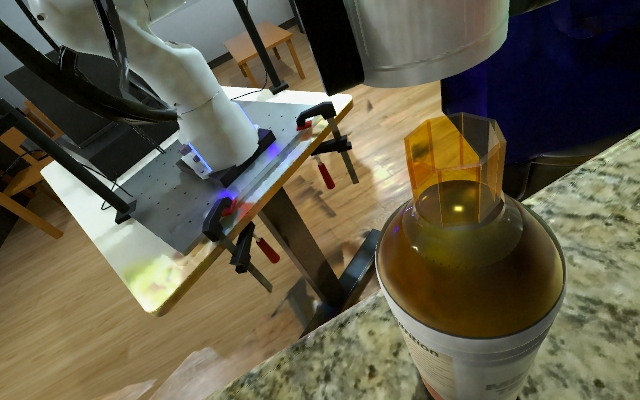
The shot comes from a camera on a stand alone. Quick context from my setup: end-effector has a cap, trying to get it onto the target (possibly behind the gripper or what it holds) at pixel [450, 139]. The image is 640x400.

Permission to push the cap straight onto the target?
No. Move the cap 5 mm to the right and 3 mm away from the viewer. Then guide it straight on.
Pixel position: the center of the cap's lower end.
(421, 48)
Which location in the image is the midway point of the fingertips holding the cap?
(426, 55)
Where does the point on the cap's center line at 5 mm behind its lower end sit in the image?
(418, 22)
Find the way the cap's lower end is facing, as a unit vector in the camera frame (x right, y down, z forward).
[0.33, 0.67, 0.66]
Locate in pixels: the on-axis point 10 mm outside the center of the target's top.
(448, 106)
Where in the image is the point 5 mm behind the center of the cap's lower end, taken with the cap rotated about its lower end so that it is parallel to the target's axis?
(418, 22)
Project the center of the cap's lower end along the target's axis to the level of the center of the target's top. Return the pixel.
(431, 148)
